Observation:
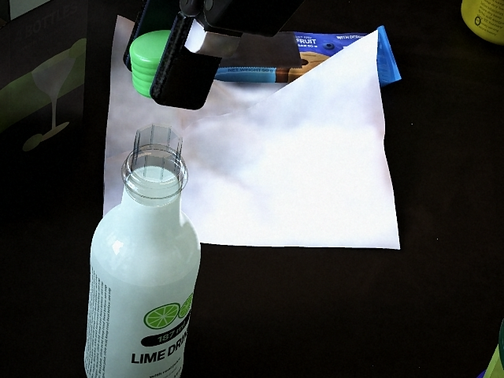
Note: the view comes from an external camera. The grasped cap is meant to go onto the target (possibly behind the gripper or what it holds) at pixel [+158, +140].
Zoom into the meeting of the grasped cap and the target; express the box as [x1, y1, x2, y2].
[70, 10, 230, 170]
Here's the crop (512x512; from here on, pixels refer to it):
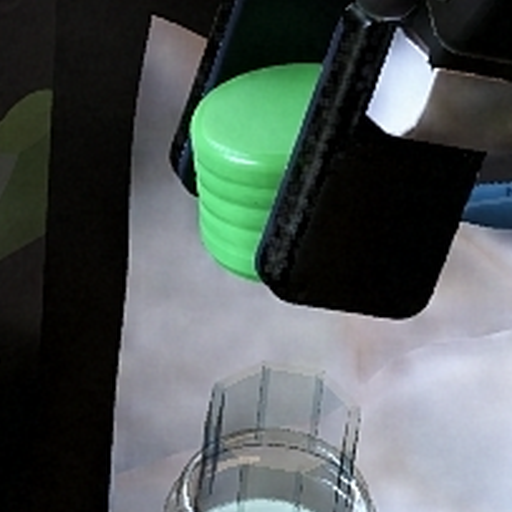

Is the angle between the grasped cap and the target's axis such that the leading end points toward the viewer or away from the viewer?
toward

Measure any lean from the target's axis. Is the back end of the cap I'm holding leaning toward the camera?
No.

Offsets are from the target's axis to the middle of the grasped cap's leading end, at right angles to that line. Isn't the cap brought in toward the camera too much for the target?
No

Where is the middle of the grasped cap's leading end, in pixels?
(305, 234)

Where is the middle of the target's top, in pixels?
(284, 416)

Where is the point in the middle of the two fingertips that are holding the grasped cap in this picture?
(293, 245)

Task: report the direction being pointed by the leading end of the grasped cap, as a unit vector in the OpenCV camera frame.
[0.05, 0.81, 0.59]

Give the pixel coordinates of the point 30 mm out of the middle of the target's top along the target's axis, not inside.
(303, 242)

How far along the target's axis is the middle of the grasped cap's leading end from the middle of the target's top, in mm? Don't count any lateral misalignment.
27 mm

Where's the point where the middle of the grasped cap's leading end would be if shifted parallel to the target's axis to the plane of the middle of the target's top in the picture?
(288, 387)

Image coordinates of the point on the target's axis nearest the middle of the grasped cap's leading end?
(301, 262)
